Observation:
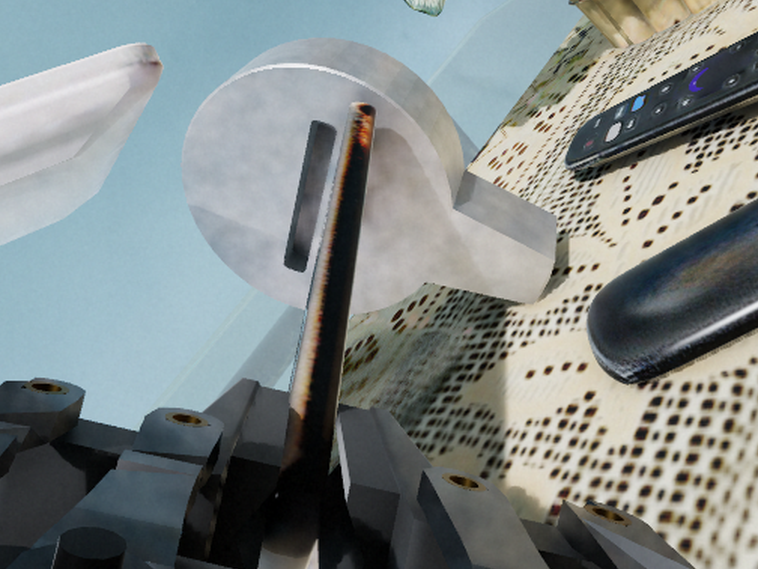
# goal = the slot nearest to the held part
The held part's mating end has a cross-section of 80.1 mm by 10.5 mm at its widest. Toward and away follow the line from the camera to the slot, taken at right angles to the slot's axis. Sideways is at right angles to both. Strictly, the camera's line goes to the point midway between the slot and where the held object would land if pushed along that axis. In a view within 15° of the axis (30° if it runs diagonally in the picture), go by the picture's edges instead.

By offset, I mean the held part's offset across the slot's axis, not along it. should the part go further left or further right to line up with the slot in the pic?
further left
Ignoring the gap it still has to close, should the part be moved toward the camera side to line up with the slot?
No
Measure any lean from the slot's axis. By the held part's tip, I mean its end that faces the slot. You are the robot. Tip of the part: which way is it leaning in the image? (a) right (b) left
b
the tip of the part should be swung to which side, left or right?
right
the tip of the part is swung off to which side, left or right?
left
